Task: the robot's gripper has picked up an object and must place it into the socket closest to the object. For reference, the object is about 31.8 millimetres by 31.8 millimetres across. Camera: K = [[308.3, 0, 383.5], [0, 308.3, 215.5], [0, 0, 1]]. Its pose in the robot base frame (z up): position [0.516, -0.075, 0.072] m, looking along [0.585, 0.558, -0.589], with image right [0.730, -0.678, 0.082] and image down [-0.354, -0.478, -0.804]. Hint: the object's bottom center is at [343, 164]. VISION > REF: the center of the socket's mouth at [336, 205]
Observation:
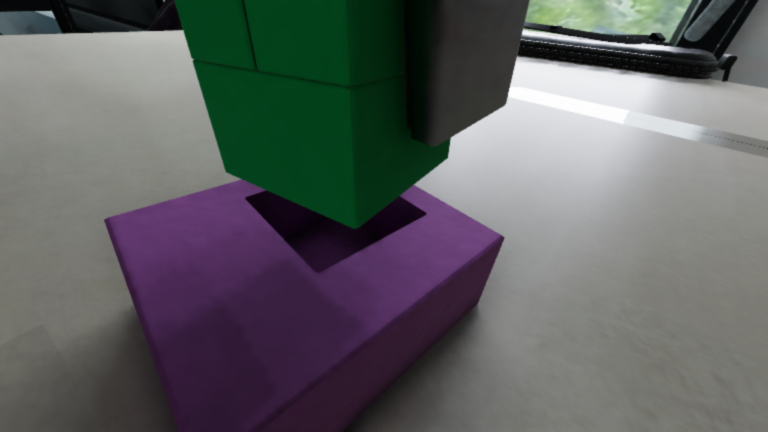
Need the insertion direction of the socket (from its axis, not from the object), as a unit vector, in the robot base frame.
[0.00, 0.00, -1.00]
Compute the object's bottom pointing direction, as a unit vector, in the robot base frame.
[0.02, -0.07, -1.00]
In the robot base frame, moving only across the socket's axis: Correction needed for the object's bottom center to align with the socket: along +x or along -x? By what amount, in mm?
+x, 4.4 mm
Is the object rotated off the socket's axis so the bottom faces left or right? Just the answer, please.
right
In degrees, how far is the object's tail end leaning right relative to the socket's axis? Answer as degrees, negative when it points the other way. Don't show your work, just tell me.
-3.5
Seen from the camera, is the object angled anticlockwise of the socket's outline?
Yes
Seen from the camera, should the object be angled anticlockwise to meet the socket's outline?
No
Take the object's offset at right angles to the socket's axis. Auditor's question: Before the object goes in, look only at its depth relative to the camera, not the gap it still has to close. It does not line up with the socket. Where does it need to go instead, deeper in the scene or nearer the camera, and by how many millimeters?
Deeper in the scene, 9.7 mm
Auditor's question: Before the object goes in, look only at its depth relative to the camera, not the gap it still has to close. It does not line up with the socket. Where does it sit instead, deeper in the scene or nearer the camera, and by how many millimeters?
Nearer the camera, 9.7 mm
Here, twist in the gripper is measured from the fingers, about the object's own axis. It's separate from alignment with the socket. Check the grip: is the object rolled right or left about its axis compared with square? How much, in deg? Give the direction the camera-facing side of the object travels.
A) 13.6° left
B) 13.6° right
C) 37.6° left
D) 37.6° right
B
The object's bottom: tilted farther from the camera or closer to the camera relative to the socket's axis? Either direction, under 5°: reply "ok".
ok
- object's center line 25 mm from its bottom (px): [334, 16]
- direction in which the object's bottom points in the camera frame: [-0.02, 0.83, 0.56]
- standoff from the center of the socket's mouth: 16.8 mm
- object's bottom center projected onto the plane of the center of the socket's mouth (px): [343, 229]
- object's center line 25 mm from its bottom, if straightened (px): [344, 17]
